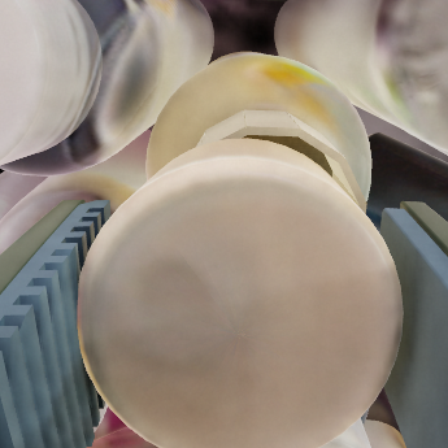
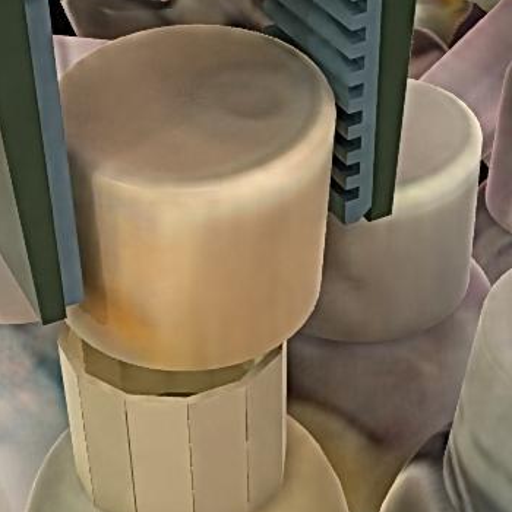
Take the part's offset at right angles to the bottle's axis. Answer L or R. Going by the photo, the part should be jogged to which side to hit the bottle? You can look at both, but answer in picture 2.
L

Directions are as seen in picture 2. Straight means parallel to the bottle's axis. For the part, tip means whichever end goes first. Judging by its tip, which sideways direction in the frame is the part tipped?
Left

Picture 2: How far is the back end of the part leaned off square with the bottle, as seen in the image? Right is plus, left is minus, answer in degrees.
2°

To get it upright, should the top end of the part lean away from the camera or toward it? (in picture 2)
away

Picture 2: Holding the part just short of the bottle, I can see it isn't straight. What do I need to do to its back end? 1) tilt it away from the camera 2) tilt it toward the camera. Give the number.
1

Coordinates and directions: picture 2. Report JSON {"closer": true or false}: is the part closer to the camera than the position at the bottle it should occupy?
{"closer": false}

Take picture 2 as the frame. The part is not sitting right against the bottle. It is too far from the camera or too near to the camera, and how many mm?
Too far from the camera, by 6.0 mm.

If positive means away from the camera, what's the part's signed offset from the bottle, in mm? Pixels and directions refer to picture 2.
+6.0 mm
